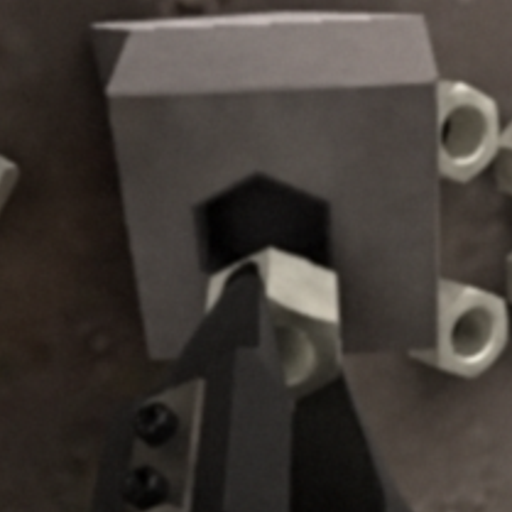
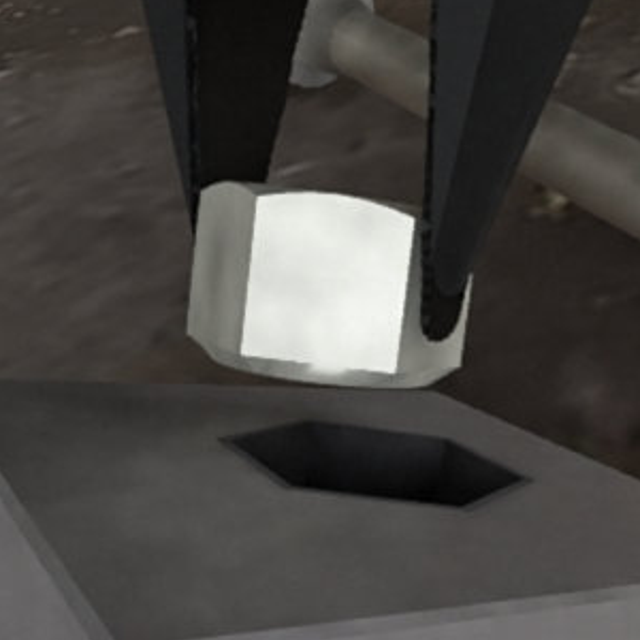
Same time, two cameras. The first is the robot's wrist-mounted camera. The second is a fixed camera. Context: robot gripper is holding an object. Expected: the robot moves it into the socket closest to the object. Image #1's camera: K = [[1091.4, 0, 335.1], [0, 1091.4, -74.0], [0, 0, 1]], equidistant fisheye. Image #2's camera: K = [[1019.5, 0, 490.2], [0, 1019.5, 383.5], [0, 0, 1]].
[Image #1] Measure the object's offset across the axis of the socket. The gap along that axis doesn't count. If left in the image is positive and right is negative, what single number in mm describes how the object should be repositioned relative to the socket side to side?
+2.6 mm
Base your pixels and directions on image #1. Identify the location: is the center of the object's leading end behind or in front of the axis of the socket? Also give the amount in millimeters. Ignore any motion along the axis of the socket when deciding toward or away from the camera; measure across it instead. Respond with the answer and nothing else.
8.0 mm behind
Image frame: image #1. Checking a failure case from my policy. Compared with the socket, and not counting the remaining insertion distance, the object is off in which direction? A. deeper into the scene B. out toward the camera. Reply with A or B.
A
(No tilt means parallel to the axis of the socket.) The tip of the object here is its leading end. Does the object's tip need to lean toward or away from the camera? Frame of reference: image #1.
It needs to lean away from the camera.
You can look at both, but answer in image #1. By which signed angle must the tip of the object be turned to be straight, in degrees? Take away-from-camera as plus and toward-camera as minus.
+3°
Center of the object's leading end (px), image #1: (276, 297)
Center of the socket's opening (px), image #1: (263, 237)
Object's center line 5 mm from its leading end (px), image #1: (275, 317)
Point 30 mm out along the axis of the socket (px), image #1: (254, 355)
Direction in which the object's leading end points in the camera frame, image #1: [-0.01, -0.35, 0.94]
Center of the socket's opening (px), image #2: (379, 459)
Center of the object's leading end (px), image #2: (323, 368)
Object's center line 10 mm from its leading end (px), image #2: (337, 248)
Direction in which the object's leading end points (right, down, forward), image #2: [-0.13, 0.98, 0.12]
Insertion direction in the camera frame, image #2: [-0.16, 0.97, 0.17]
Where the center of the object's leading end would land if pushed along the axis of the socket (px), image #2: (314, 432)
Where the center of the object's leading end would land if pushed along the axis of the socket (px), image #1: (277, 277)
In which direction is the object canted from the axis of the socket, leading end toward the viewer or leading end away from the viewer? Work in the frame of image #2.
Toward
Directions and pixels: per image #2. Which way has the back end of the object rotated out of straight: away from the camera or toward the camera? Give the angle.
Away from the camera, 3°
